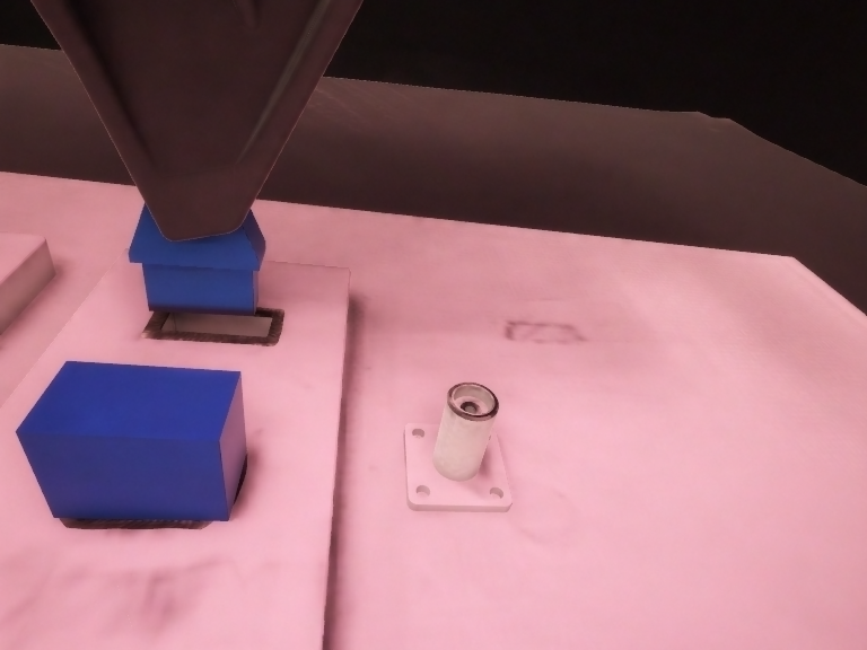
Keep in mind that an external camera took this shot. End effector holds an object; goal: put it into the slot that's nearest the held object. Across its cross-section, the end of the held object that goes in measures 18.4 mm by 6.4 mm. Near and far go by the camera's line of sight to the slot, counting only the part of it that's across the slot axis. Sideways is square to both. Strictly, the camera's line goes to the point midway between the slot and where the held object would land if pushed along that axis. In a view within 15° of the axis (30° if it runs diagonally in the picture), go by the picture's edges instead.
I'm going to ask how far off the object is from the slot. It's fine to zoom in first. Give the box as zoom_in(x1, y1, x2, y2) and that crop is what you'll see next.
zoom_in(60, 170, 300, 410)
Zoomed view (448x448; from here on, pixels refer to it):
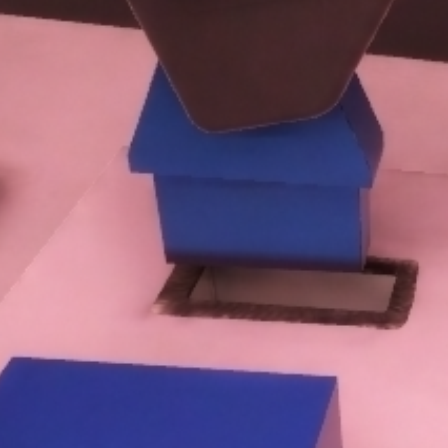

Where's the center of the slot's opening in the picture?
[295, 284]

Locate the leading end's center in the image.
[272, 252]

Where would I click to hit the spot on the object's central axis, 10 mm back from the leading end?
[265, 163]

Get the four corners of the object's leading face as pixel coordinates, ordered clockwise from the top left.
[184, 231], [370, 242], [362, 273], [165, 263]

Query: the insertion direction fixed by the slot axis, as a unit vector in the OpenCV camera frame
[-0.16, 0.80, 0.58]

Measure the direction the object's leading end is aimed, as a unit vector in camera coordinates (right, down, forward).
[-0.15, 0.85, 0.51]

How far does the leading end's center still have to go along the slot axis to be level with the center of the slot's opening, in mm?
2.4 mm

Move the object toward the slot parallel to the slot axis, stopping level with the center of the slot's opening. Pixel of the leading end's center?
[274, 271]

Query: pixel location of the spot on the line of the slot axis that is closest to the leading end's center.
[293, 264]

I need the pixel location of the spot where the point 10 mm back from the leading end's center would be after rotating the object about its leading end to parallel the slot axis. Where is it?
[262, 167]

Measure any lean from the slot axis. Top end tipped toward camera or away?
away

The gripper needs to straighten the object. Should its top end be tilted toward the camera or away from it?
toward

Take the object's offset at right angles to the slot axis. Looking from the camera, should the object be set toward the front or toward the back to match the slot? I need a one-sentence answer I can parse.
It should be set toward the front.

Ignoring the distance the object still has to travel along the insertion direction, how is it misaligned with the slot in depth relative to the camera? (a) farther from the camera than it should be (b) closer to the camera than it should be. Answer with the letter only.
a

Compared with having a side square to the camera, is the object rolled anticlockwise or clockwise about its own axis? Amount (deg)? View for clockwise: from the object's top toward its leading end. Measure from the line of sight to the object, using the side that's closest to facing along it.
13.7 degrees clockwise

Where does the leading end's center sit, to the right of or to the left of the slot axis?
left

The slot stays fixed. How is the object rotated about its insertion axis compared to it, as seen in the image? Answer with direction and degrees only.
counterclockwise 2.6 degrees

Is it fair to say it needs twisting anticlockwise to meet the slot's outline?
No

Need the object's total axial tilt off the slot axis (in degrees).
4.9
